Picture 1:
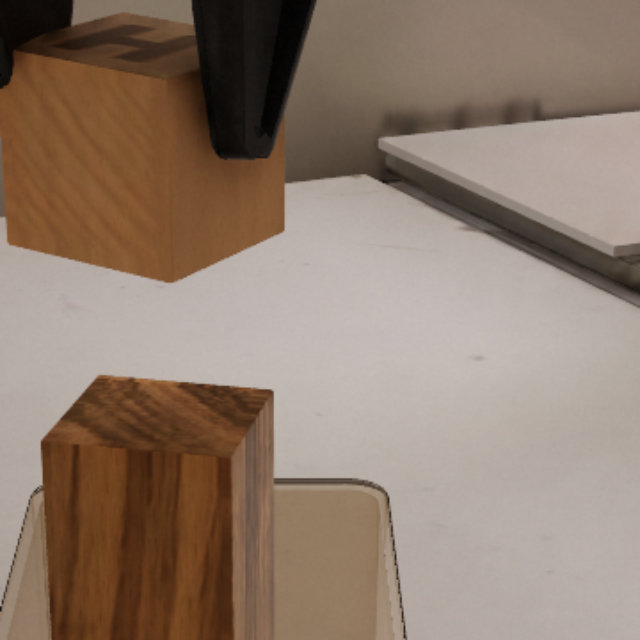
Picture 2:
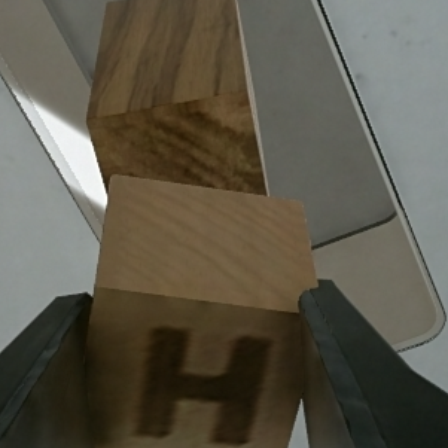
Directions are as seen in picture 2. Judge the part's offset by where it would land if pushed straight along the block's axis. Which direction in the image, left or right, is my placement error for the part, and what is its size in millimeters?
Right, 2 mm
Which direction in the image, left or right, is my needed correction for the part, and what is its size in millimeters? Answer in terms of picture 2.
Left, 2 mm
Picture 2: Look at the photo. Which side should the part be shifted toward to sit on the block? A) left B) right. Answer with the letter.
A
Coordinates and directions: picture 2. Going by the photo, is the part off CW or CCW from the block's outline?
It's off 21° CW.
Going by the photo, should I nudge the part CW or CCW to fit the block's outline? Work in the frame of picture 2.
Nudge it 21° CCW.
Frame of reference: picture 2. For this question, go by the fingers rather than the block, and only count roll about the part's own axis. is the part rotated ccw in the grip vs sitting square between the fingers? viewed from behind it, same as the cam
no
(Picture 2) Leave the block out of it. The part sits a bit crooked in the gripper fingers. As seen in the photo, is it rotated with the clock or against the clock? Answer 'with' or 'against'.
with
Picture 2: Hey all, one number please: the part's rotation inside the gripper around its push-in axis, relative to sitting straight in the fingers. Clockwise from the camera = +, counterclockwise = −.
13°
